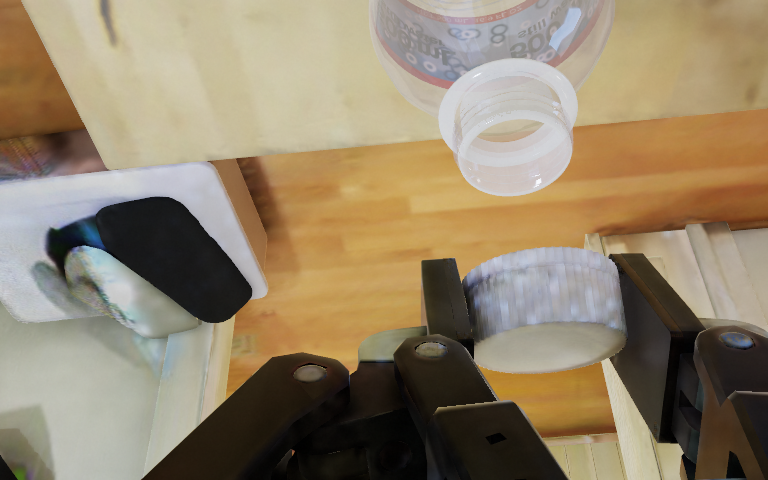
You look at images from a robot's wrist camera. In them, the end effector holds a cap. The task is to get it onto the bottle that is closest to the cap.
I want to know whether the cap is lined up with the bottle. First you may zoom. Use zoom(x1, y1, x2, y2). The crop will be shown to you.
zoom(330, 80, 720, 470)
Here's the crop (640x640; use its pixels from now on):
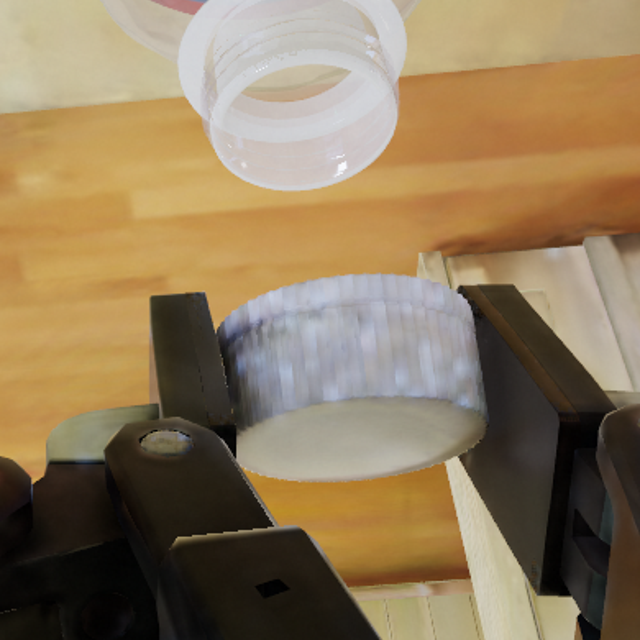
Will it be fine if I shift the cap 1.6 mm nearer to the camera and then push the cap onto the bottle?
Not yet. Swing the cap's back end 14 deg nearer to the camera, pivoting on its leading end. Then make that move, and slide it straight on.
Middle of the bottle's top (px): [303, 127]
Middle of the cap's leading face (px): [341, 328]
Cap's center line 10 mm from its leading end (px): [351, 406]
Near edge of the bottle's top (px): [291, 57]
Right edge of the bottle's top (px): [398, 110]
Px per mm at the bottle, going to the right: 7.5
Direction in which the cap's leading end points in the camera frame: [-0.04, -0.89, 0.46]
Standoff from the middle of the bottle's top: 33.2 mm
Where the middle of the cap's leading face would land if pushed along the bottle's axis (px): [307, 135]
